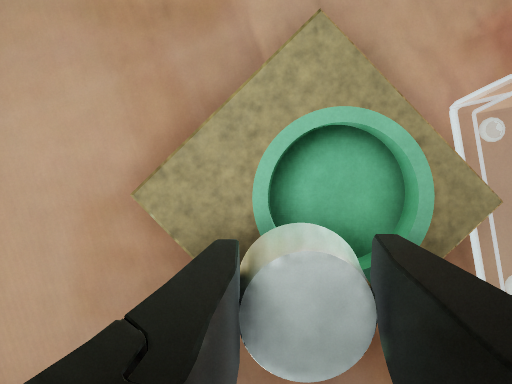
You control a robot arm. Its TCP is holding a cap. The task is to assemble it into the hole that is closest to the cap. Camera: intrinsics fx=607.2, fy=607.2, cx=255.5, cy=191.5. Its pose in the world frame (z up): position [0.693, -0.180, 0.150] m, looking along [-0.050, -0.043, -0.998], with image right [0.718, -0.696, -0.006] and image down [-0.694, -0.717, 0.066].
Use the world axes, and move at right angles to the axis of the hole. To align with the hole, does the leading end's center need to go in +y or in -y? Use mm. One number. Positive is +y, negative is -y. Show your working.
Move right ≈ 8.5 mm, along [0.72, -0.70, 0.00]
Move down in the image ≈ -15.6 mm, along [-0.70, -0.72, 0.00]
y: 8.5 × -0.7 + -15.6 × -0.72 = 5.3 mm
Final answer: 5.3
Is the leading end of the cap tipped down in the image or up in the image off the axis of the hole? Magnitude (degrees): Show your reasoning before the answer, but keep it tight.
Leading end at [299, 283]
10 mm back along its center line: [303, 301]
If it were straight, that would be at [303, 295]
The difference has a component of 5.1 px down in the image
At about 5.84 px/mm, that's 5.1 / 5.84 = 0.9 mm
Its back end leans asin(0.9 / 10) = 5° that way, so its leading end points up in the image
Final answer: Up, 5 degrees
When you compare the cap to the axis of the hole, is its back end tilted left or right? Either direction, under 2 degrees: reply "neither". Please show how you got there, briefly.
Leading end at [299, 283]
10 mm back along its center line: [303, 301]
If it were straight, that would be at [303, 295]
The difference has a component of 0.4 px right
At about 5.92 px/mm, that's 0.4 / 5.92 = 0.1 mm
Its back end leans asin(0.1 / 10) = 1° that way, so its leading end points left
Final answer: neither
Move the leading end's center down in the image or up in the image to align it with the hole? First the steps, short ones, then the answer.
Leading end at [299, 283], hole at [343, 197]
Gap along the axis ≈ 3.9 mm
Pushed straight in, it lands at [298, 278]
Its miss has a component of 81.1 px down in the image
Scale that way ≈ 5.21 px/mm
Offset = 81.1 / 5.21 = 15.6 mm
Final answer: Up
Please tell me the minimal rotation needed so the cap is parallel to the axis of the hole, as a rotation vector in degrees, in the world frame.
[-4, 3, 0]
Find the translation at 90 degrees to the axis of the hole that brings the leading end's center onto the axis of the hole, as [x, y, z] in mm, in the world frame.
[16.9, 5.3, 0.0]
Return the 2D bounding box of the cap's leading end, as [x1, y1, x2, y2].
[237, 222, 361, 342]
